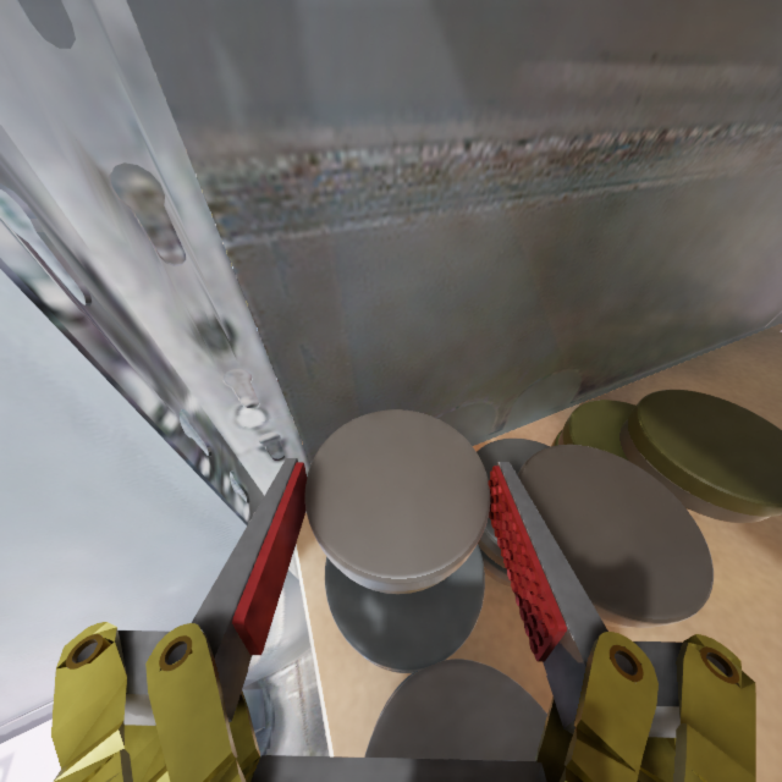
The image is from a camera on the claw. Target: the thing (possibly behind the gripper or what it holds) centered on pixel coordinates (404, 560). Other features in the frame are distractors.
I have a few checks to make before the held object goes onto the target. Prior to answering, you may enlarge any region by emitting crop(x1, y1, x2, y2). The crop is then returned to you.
crop(150, 352, 580, 782)
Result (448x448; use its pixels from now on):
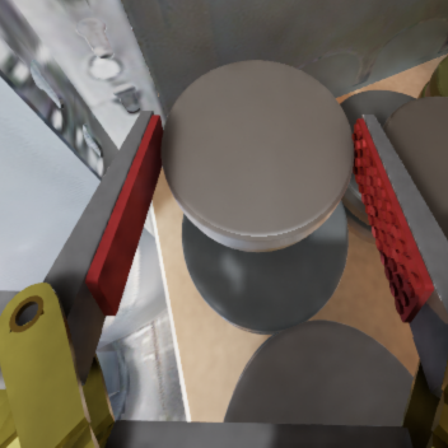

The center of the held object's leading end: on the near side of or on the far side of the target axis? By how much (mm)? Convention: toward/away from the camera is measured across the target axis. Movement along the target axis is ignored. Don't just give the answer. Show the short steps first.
Bottom at (256, 156), target at (264, 216)
Gap along the axis ≈ 21.7 mm
Pushed straight on, it lands at (256, 174)
Its miss has a component of 42.0 px to the far side
Scale that way ≈ 2.14 px/mm
Offset = 42.0 / 2.14 = 19.6 mm
So: 19.6 mm to the far side

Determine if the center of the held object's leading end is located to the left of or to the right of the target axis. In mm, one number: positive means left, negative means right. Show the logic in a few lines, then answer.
Bottom at (256, 156), target at (264, 216)
Gap along the axis ≈ 21.7 mm
Pushed straight on, it lands at (256, 174)
Its miss has a component of 8.6 px left
Scale that way ≈ 2.01 px/mm
Offset = 8.6 / 2.01 = 4.3 mm
So: 4.3

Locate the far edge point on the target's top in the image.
(265, 139)

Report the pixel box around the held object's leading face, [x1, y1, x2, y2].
[174, 90, 338, 252]

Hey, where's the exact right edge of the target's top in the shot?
(347, 220)

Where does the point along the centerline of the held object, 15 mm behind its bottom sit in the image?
(256, 140)

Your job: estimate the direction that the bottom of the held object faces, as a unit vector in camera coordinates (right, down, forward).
[0.00, 0.71, 0.70]

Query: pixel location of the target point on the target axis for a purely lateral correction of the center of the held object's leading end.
(265, 201)

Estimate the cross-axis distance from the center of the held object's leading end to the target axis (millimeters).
20.1

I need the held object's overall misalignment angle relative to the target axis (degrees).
1
